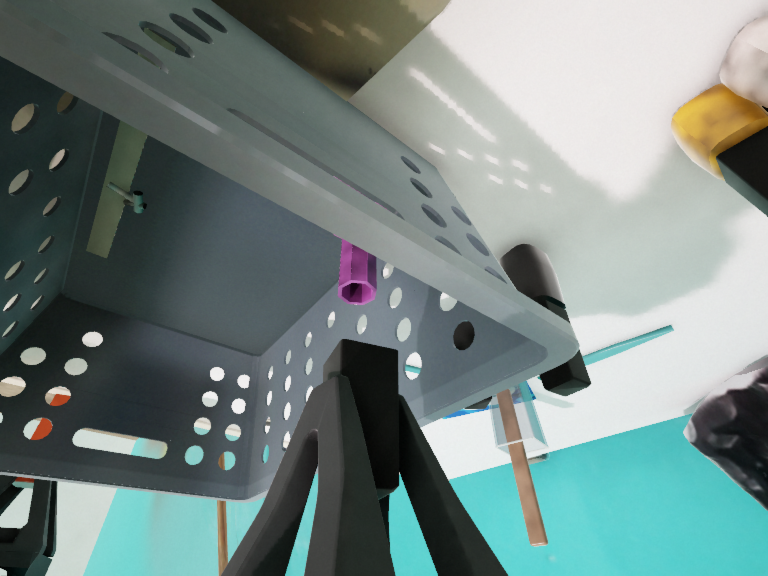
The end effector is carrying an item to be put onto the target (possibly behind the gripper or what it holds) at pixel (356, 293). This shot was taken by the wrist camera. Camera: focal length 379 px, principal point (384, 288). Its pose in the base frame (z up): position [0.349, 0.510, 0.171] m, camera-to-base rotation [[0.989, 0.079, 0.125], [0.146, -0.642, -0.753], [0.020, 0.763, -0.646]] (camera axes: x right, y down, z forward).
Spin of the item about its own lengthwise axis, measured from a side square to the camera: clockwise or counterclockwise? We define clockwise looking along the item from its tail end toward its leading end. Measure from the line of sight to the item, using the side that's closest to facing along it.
Clockwise
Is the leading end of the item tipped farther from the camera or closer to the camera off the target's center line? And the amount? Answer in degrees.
0°
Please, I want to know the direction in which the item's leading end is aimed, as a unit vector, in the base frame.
[-0.02, 0.00, -1.00]
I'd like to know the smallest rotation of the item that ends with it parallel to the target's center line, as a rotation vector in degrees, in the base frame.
[0, -1, 0]
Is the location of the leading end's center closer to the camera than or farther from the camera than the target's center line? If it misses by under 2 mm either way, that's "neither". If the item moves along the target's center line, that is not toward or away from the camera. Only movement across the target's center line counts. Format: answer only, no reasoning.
neither
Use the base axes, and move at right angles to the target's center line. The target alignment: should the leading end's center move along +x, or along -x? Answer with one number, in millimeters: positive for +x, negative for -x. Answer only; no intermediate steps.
-1.7
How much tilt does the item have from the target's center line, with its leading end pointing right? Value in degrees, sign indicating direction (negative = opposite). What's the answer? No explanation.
-1
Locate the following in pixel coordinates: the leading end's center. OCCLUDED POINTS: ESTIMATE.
(359, 359)
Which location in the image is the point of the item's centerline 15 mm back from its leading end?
(359, 403)
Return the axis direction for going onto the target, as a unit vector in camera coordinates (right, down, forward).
[-0.02, -0.76, 0.65]
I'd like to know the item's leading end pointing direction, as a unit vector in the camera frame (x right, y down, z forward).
[-0.04, -0.76, 0.64]
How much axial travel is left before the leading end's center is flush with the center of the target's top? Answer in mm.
27.9 mm
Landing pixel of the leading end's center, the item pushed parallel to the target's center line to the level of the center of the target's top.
(361, 293)
